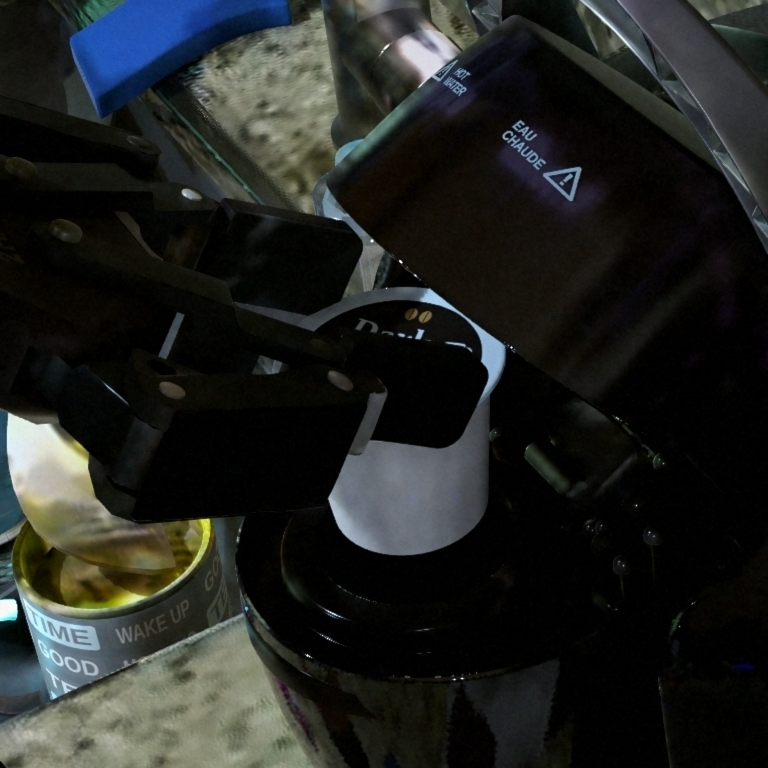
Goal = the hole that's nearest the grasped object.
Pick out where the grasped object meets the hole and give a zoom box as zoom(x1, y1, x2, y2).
zoom(240, 300, 670, 730)
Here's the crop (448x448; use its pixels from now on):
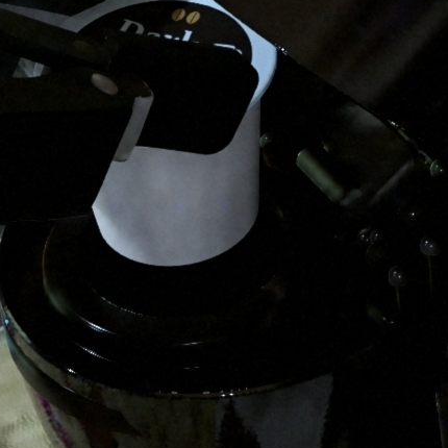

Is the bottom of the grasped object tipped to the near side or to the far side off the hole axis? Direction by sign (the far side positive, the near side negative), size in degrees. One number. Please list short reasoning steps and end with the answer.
Bottom at [178, 209]
10 mm back along its center line: [172, 176]
If it were straight, that would be at [173, 176]
The difference has a component of 0.3 px to the near side
At about 2.98 px/mm, that's 0.3 / 2.98 = 0.1 mm
Its rear end leans asin(0.1 / 10) = 1° that way, so its bottom points to the far side
=> 1

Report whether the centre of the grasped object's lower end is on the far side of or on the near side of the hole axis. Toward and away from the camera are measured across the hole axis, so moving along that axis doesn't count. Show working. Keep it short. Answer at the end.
Bottom at [178, 209], hole at [183, 243]
Gap along the axis ≈ 6.5 mm
Pushed straight in, it lands at [181, 231]
Its miss has a component of 11.9 px to the far side
Scale that way ≈ 3.01 px/mm
Offset = 11.9 / 3.01 = 4.0 mm
=> Far side
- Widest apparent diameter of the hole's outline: 209 px
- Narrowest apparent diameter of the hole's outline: 140 px
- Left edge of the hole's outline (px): [79, 259]
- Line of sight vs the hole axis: 48 deg
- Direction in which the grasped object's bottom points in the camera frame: [0.12, 0.76, 0.64]
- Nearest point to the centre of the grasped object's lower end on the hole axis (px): [180, 221]
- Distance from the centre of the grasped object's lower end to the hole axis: 3.9 mm
